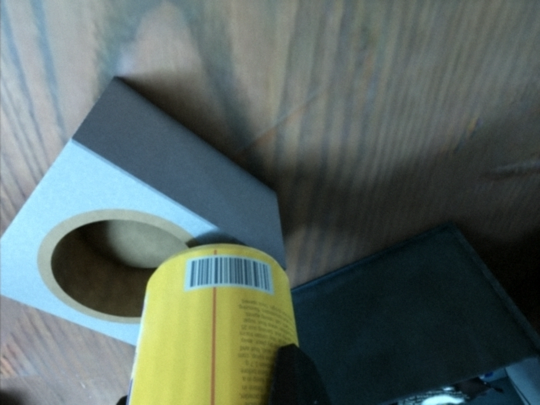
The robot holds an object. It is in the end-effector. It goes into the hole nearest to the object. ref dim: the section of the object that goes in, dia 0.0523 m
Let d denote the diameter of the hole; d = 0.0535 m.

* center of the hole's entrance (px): [127, 273]
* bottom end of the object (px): [219, 280]
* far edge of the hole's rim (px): [124, 317]
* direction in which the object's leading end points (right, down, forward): [-0.08, -0.72, 0.69]
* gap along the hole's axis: 0.31 cm
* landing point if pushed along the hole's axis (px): [219, 273]

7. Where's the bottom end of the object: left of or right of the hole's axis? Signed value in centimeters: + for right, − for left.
3.31

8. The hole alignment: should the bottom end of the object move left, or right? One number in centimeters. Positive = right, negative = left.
-3.31

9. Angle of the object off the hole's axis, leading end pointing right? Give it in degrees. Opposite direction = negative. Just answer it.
-3

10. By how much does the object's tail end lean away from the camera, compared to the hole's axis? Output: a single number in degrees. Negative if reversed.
8

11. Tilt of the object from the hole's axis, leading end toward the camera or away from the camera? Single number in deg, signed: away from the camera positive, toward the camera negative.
-8
